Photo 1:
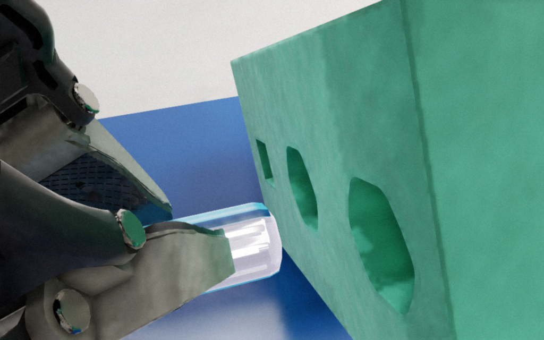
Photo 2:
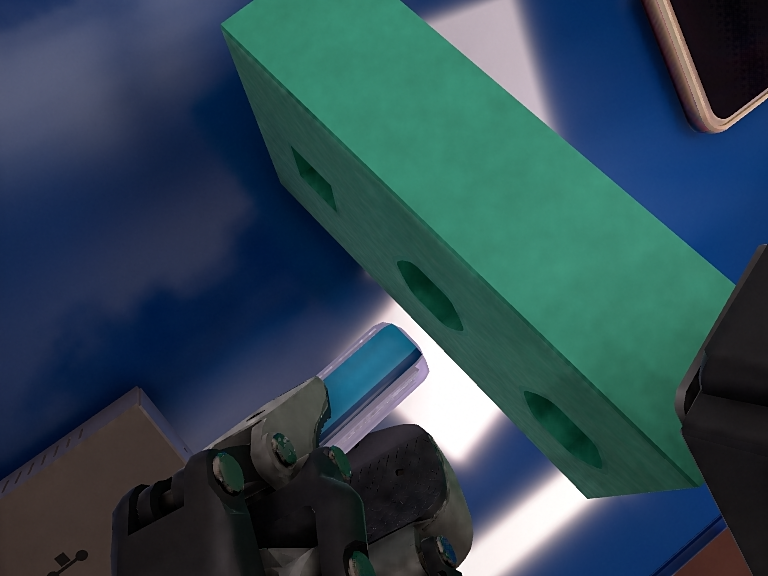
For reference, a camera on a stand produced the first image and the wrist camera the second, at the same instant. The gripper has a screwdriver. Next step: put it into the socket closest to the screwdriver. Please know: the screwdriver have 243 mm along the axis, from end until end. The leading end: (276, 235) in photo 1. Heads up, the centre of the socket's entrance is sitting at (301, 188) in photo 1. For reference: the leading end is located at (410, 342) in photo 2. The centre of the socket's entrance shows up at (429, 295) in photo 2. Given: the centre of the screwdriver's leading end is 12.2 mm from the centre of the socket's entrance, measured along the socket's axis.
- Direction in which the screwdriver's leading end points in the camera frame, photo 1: [0.96, -0.20, 0.21]

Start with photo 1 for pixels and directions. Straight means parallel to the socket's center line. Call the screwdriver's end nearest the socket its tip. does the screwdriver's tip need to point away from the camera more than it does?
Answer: no
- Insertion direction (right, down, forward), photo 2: [0.74, -0.64, 0.19]
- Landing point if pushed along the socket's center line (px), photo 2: (438, 317)

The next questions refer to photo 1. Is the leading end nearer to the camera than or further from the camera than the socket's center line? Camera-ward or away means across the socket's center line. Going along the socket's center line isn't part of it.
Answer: Nearer

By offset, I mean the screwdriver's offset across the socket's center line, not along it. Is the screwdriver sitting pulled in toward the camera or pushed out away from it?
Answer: Pulled in toward the camera, 0.9 mm.
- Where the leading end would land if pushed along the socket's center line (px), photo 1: (312, 224)
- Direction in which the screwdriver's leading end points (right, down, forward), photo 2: [0.73, -0.63, 0.27]
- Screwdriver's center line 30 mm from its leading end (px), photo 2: (336, 408)

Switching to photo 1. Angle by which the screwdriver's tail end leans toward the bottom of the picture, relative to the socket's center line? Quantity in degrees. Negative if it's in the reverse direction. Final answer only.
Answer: -4

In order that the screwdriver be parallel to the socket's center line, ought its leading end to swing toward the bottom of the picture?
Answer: No
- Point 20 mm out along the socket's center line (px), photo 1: (241, 206)
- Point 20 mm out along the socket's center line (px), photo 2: (379, 340)
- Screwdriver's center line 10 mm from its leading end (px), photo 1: (244, 242)
